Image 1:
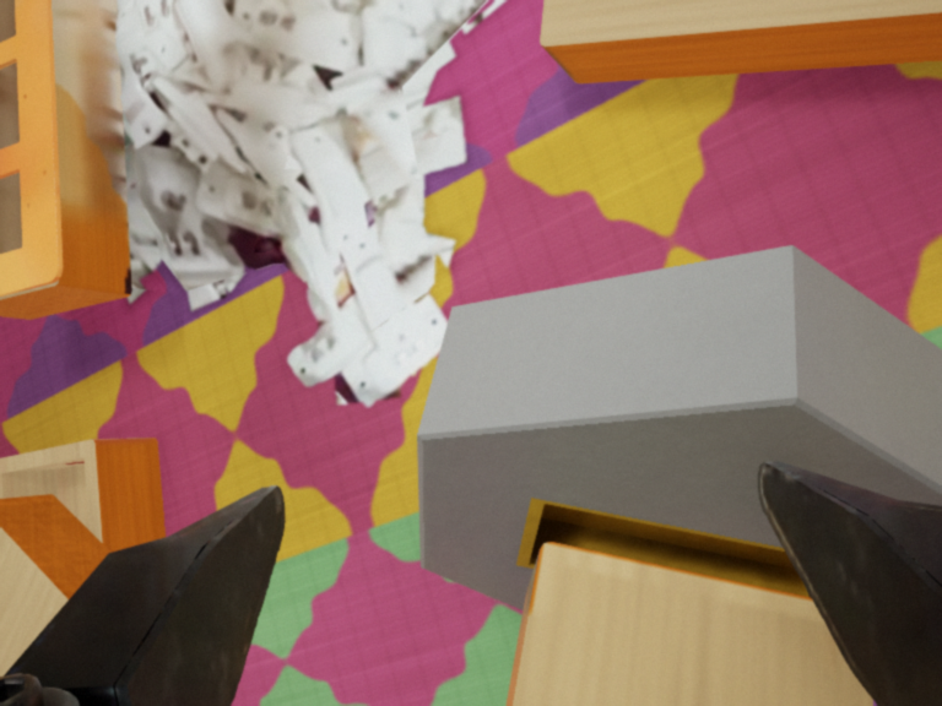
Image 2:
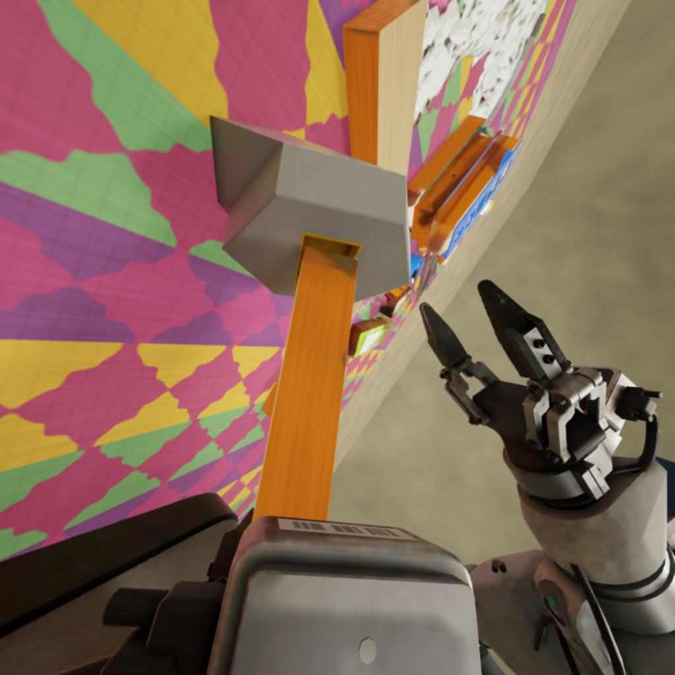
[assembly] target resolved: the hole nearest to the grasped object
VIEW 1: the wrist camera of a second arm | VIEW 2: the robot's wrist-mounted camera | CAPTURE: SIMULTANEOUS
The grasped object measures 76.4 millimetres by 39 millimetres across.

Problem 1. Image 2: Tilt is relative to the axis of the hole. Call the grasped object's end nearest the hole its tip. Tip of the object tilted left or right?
Right
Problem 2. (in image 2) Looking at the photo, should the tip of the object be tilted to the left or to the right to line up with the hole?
To the left.
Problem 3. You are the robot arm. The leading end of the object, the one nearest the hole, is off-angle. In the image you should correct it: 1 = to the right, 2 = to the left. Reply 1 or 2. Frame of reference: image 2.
2
